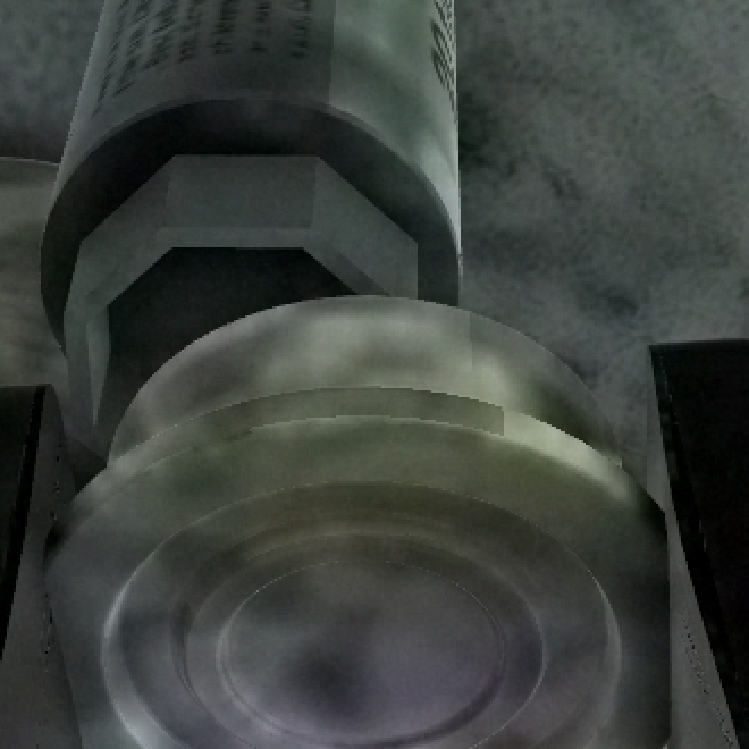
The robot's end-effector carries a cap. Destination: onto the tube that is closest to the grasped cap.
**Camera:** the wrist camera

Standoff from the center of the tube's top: 17.6 mm
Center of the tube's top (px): (242, 378)

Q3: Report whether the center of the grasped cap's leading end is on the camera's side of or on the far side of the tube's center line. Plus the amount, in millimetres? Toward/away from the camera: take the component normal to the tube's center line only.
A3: Camera's side, 5.3 mm

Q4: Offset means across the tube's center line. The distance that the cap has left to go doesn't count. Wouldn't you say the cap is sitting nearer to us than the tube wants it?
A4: Yes

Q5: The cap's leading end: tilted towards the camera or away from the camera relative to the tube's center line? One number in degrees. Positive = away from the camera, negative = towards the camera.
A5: -9

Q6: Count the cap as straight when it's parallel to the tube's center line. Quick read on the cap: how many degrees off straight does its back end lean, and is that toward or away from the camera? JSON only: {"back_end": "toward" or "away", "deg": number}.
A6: {"back_end": "away", "deg": 9}
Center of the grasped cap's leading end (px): (363, 487)
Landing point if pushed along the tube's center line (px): (369, 317)
